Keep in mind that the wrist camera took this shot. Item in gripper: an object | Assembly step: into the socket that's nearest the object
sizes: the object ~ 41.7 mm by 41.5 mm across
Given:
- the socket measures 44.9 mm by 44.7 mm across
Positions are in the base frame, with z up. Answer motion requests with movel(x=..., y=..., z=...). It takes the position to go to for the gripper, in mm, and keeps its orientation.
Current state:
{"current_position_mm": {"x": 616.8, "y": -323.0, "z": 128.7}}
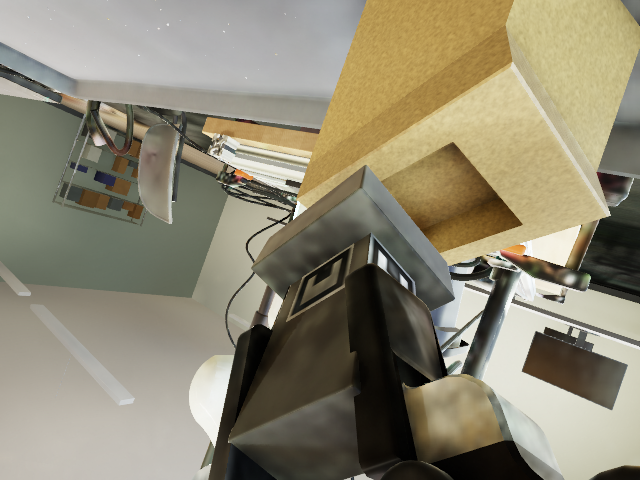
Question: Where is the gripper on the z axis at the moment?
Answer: 128.7 mm
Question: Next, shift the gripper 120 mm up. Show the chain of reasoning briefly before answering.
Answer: Now at {"x": 616.8, "y": -323.0, "z": 128.7}
Move by {"x": 0.0, "y": 0.0, "z": 120.0}
x: 616.8 + 0.0 = 616.8
y: -323.0 + 0.0 = -323.0
z: 128.7 + 120.0 = 248.7
=> movel(x=616.8, y=-323.0, z=248.7)
